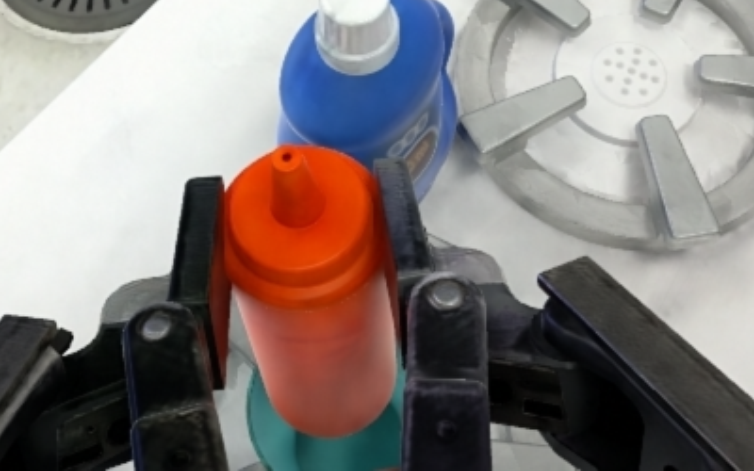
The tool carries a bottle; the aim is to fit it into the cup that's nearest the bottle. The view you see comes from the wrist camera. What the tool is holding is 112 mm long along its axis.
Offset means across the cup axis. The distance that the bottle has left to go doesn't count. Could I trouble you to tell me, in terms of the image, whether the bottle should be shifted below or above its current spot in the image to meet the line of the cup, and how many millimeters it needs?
Below, 7.5 mm

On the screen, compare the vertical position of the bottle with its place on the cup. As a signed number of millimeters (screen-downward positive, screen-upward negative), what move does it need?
+7.5 mm

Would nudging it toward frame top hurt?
Yes

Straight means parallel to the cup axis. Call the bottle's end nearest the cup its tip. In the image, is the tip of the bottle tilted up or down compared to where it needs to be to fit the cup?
down

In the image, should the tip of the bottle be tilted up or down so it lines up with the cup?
up

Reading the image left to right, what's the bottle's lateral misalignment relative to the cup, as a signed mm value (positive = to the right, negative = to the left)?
-1.7 mm

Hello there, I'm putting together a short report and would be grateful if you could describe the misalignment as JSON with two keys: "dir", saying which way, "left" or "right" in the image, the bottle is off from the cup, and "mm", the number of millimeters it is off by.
{"dir": "left", "mm": 1.7}

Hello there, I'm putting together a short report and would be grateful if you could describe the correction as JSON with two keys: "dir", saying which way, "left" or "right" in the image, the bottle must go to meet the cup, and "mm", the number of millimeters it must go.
{"dir": "right", "mm": 1.7}
